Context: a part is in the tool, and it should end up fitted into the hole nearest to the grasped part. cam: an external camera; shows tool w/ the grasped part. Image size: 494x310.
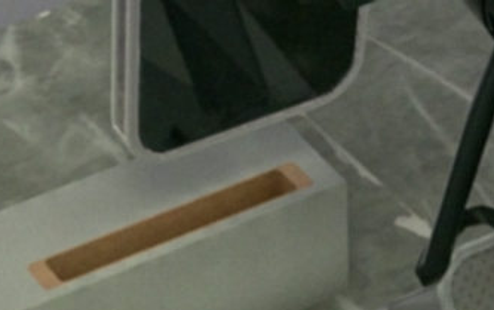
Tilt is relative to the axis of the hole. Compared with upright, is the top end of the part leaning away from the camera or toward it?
toward
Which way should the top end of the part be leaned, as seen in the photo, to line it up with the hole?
Left
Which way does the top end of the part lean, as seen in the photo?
Right
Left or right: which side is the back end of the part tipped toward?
Right
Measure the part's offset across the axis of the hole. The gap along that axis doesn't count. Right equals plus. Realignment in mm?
-20.0 mm
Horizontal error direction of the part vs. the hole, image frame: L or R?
R
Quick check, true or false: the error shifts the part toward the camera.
False
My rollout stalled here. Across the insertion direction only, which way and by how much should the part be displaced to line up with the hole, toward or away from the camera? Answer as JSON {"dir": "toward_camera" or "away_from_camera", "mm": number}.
{"dir": "toward_camera", "mm": 7.5}
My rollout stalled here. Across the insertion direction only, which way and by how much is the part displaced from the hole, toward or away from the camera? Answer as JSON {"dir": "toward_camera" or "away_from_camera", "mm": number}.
{"dir": "away_from_camera", "mm": 7.5}
